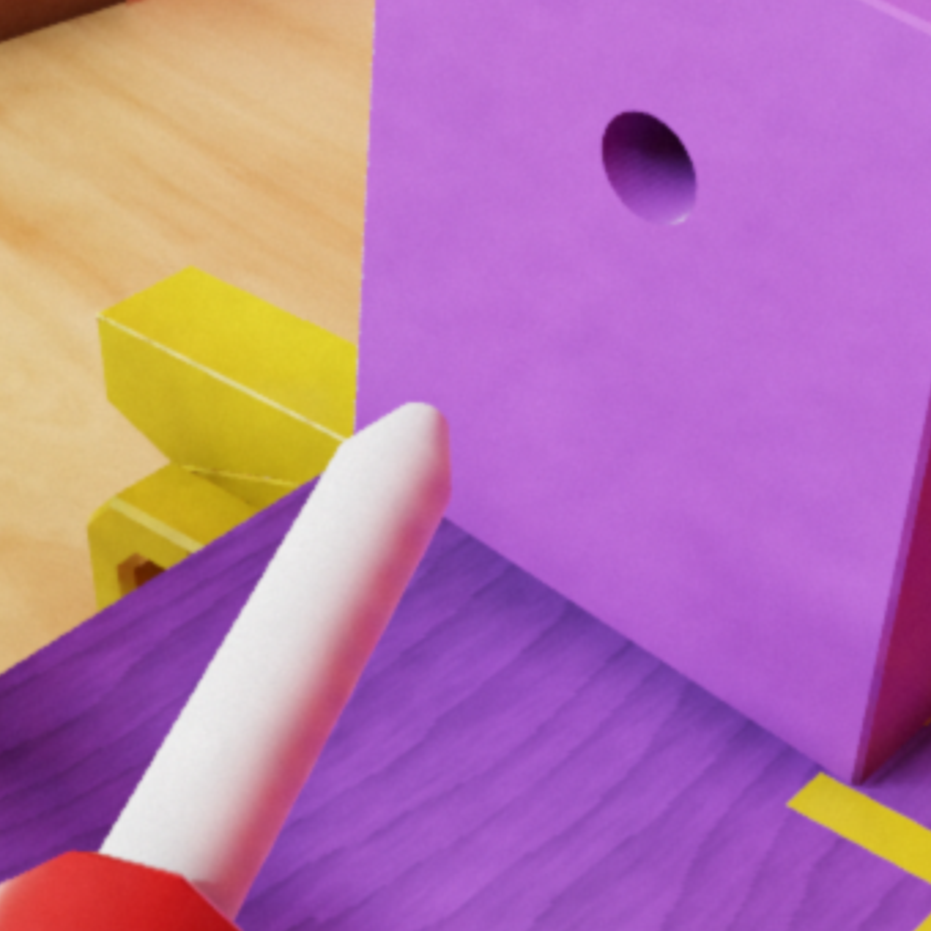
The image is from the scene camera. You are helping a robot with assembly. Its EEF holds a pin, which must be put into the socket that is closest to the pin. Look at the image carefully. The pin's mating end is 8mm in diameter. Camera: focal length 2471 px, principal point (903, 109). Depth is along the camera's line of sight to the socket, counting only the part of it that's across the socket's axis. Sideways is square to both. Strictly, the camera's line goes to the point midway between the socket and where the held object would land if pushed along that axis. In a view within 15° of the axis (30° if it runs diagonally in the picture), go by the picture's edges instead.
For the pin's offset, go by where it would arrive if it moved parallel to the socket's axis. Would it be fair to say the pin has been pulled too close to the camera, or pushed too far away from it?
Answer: pulled
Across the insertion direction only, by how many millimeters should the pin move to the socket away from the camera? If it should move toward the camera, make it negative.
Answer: +1.8 mm
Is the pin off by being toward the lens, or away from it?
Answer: Toward the lens, 1.8 mm.
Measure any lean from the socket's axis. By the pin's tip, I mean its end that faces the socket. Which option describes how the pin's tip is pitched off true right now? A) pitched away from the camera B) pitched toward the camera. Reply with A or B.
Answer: A
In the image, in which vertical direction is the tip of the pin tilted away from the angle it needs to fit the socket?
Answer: Up
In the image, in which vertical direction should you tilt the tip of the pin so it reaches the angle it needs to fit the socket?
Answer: Down
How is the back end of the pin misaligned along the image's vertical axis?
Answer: Tilted down
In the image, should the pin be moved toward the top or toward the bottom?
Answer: Top
